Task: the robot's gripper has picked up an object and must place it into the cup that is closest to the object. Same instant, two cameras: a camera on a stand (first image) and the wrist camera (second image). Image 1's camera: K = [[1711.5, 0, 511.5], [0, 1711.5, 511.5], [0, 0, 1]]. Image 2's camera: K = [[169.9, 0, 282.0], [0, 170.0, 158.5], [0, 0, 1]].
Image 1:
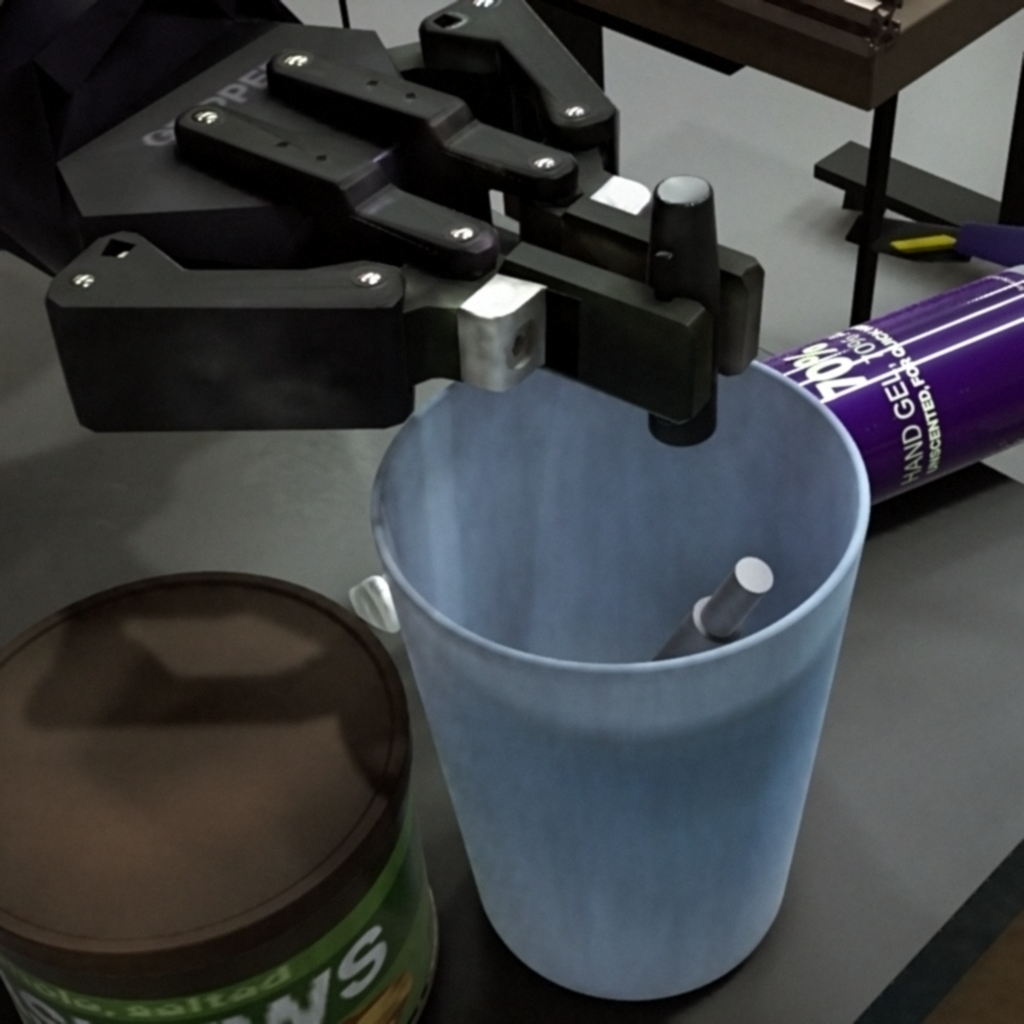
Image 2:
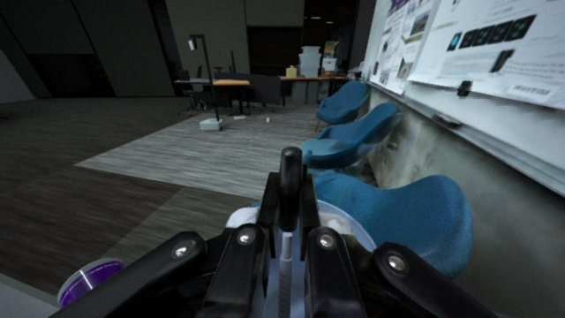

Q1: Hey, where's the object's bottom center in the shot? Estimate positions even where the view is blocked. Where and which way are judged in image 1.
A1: [682, 425]

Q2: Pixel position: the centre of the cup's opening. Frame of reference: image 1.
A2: [617, 485]

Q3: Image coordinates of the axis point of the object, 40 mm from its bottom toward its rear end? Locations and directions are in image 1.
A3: [683, 239]

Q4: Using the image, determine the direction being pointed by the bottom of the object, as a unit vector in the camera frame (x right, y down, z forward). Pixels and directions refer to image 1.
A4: [0.07, 0.72, 0.69]

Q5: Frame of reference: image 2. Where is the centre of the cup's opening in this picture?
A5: [302, 249]

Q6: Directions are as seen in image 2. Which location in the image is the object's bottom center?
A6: [288, 223]

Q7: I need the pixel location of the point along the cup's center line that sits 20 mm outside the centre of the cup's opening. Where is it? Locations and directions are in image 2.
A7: [304, 226]

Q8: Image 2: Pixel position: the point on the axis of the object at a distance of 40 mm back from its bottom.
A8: [291, 167]

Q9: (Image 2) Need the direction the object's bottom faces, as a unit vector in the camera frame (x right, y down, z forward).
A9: [-0.02, 0.87, 0.49]

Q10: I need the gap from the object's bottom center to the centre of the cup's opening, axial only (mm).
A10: 11 mm

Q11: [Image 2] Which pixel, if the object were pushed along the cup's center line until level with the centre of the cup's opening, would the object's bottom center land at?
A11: [287, 235]

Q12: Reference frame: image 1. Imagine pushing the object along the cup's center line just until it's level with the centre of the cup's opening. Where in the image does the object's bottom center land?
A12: [682, 472]

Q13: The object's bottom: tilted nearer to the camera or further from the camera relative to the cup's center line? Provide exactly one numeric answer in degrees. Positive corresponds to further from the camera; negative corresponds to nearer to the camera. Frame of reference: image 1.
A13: 1

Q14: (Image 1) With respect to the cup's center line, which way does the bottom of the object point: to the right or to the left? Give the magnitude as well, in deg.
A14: 0°

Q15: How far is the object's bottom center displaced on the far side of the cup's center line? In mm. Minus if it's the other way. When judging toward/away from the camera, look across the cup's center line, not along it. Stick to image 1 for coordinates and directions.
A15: 3

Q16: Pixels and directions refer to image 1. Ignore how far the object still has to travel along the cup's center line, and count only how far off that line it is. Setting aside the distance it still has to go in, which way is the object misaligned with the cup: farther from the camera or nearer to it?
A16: Farther
